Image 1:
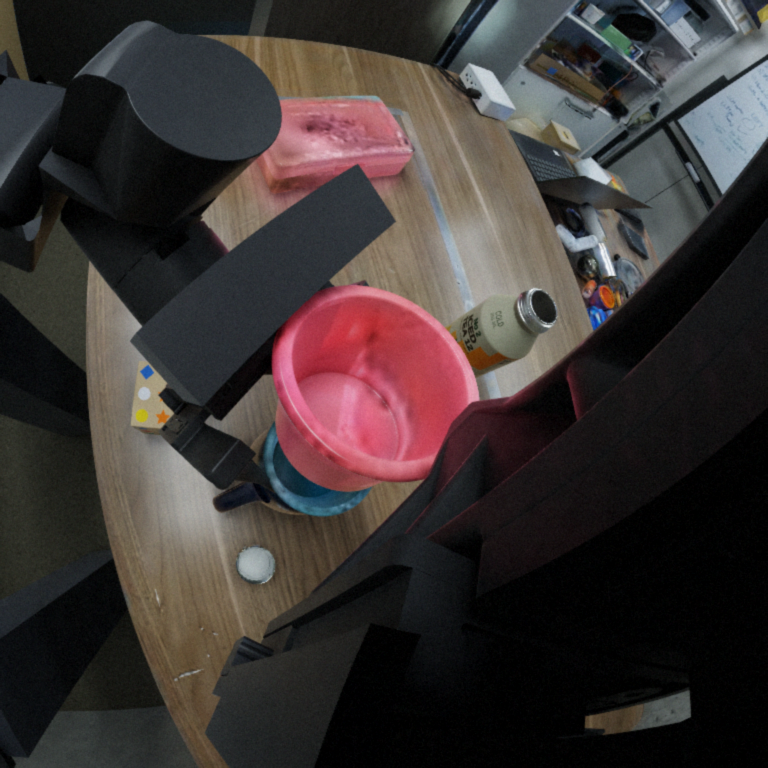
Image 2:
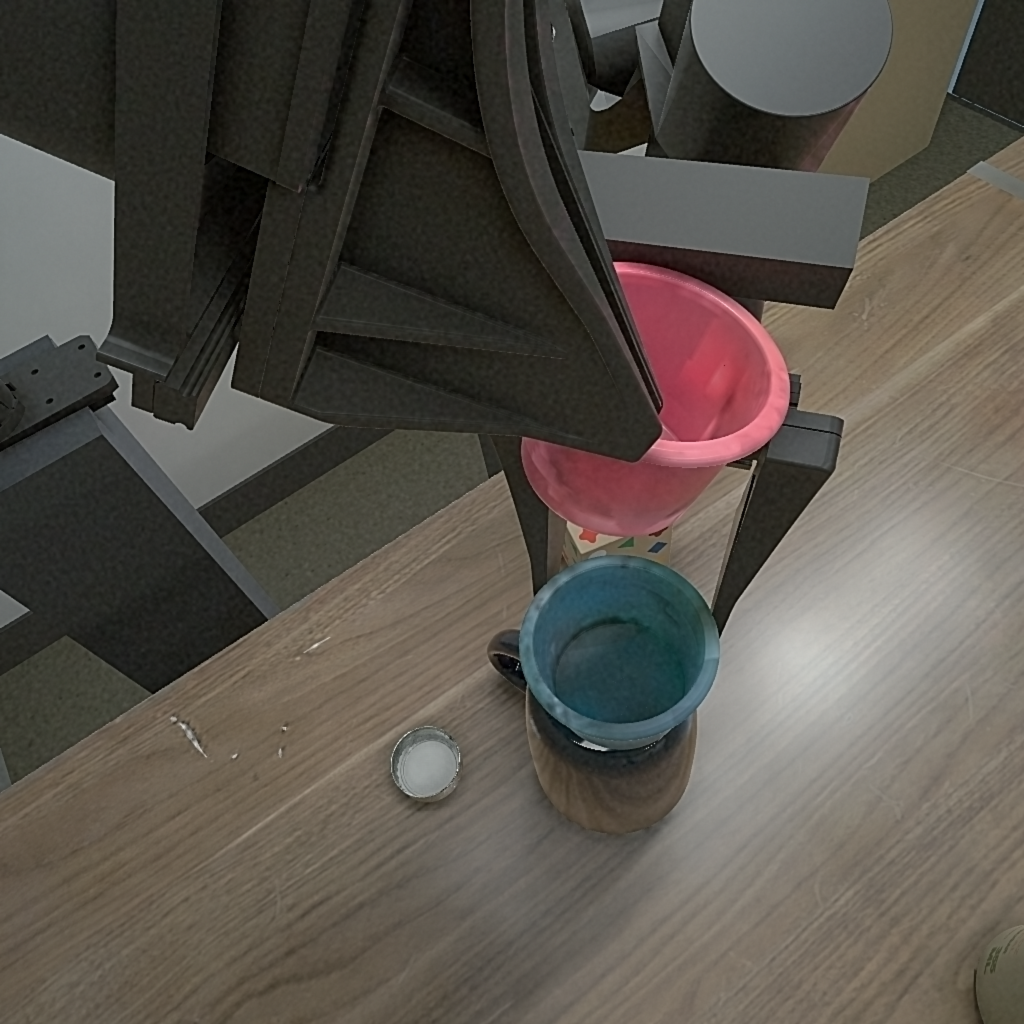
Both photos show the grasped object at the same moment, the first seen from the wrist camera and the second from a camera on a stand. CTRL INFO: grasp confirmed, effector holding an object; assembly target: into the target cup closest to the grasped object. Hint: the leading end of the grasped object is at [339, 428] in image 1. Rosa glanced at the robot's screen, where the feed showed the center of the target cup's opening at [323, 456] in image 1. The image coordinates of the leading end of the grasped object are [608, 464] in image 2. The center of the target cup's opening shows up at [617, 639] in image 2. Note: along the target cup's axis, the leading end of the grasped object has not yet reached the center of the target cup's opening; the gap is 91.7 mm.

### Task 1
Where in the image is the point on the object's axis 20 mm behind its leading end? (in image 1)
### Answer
[357, 406]
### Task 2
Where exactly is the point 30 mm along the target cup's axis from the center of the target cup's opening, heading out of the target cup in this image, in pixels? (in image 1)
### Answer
[336, 453]
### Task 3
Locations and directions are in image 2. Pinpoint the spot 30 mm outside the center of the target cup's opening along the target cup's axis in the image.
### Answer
[616, 605]
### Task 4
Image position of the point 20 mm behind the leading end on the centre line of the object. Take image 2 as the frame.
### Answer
[627, 419]
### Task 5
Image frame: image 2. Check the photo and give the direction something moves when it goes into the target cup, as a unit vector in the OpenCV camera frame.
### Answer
[0.12, 0.53, 0.84]
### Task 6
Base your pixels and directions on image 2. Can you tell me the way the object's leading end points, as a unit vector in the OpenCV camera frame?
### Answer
[-0.17, 0.58, 0.80]
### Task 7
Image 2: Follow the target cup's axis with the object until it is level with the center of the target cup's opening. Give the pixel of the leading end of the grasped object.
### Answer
[612, 599]
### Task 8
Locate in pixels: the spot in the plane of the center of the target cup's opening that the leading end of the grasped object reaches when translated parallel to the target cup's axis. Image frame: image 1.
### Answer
[299, 446]
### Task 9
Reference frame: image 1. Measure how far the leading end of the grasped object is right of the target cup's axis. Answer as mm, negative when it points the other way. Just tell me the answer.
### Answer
-16
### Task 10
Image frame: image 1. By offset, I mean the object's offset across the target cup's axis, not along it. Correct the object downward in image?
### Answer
Yes
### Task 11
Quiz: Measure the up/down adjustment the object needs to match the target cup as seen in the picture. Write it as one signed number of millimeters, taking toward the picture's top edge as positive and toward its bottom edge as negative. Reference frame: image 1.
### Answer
-5 mm
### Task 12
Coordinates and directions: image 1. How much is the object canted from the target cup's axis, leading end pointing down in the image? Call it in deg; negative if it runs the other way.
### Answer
16.6
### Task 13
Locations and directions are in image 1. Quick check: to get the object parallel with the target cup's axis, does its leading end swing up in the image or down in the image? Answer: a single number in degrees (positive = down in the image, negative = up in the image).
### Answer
-16.6
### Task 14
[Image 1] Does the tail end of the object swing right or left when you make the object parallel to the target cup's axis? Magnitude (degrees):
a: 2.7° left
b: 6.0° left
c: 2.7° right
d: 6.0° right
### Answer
a
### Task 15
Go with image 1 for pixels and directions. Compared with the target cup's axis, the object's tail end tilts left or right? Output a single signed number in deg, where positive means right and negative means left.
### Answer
2.7
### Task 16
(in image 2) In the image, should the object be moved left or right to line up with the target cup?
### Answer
Right
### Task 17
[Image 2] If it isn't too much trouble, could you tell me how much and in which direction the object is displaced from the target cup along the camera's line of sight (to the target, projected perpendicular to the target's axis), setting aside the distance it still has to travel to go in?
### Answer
17 mm away from the camera
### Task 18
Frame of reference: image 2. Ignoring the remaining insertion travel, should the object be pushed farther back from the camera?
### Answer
No.
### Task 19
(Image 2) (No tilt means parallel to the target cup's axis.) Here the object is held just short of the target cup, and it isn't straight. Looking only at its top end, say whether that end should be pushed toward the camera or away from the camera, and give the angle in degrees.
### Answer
Toward the camera, 4.4°
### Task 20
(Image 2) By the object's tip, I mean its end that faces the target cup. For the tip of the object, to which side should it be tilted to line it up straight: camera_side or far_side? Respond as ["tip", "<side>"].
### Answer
["tip", "far_side"]
